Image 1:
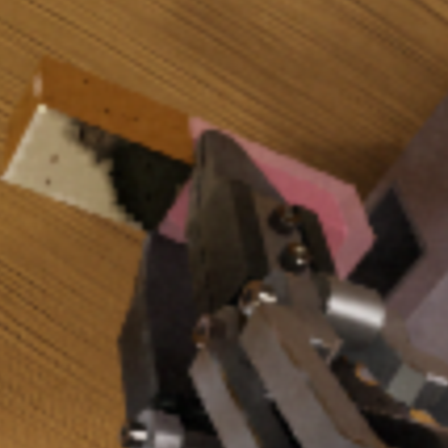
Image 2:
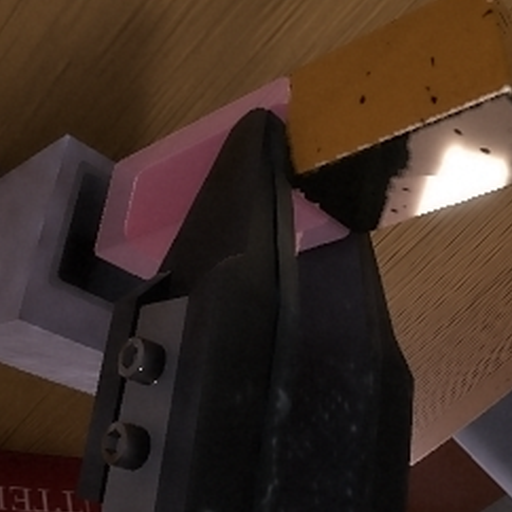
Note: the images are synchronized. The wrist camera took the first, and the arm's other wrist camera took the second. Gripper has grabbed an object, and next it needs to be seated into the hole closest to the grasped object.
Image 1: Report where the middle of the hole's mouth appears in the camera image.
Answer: [377, 254]

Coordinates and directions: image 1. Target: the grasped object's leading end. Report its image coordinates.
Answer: [343, 242]

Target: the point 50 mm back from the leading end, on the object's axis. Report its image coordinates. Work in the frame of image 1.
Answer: [154, 166]

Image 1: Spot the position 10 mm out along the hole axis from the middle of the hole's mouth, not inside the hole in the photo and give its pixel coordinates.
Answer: [344, 241]

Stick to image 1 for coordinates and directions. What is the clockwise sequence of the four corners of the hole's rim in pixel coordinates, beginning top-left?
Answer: [392, 186], [422, 252], [362, 324], [338, 255]

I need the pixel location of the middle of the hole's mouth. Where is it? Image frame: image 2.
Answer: [116, 245]

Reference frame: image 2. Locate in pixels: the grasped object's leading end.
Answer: [140, 227]

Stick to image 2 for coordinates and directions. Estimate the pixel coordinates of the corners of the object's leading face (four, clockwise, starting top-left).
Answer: [113, 162], [183, 204], [168, 292], [90, 254]

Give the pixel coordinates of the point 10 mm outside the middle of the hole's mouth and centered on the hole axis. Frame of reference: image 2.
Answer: [145, 234]

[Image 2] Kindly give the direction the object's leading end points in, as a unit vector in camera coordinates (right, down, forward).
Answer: [-0.73, 0.32, 0.61]

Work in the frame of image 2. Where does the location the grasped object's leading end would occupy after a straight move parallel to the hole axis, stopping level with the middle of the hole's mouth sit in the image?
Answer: [113, 238]

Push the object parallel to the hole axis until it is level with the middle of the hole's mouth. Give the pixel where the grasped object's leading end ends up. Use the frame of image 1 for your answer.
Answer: [374, 254]

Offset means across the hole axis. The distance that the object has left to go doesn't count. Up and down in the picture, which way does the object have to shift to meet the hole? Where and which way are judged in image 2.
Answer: Down

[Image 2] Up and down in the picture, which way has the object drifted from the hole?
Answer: Up

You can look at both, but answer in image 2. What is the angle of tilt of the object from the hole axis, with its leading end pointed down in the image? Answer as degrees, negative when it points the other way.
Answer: 0

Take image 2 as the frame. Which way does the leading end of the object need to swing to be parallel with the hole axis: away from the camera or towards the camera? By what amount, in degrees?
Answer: Away, 1°

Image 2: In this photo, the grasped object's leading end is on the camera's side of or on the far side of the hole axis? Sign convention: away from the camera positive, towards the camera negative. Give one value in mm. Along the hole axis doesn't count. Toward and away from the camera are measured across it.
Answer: -0.1
